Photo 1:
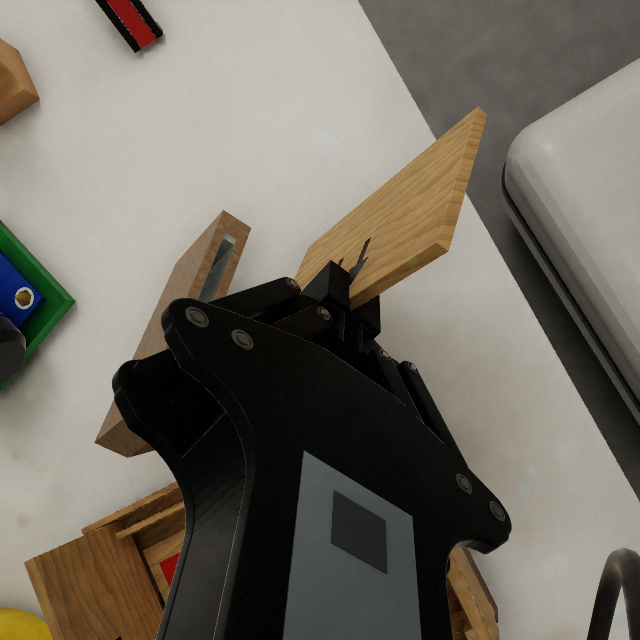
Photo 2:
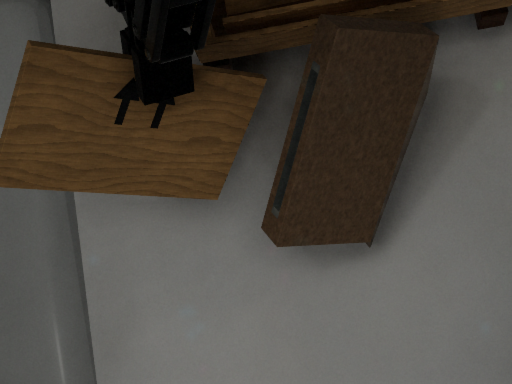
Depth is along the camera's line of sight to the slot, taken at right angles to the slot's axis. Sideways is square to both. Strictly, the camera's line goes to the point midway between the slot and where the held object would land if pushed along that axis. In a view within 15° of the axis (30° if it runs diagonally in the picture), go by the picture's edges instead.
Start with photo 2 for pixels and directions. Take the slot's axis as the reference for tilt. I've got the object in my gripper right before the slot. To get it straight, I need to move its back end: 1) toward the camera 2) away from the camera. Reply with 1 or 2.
2
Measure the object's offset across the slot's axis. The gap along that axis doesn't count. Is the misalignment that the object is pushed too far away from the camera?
Yes
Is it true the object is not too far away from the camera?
No
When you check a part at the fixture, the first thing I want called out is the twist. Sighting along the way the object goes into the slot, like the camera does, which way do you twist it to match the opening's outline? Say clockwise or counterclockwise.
counterclockwise
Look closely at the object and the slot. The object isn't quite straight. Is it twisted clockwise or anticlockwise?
clockwise
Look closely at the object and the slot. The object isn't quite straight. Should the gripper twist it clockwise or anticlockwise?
anticlockwise
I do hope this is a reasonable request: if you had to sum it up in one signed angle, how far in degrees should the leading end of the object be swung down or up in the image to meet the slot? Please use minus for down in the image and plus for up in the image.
+4°
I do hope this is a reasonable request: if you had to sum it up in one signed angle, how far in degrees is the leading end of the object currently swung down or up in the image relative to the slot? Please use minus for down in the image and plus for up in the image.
-4°
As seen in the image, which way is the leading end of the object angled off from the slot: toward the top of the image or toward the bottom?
bottom
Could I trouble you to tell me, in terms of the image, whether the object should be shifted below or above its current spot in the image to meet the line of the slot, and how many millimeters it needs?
Below, 1.0 mm
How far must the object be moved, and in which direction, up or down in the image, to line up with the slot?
1.0 mm down
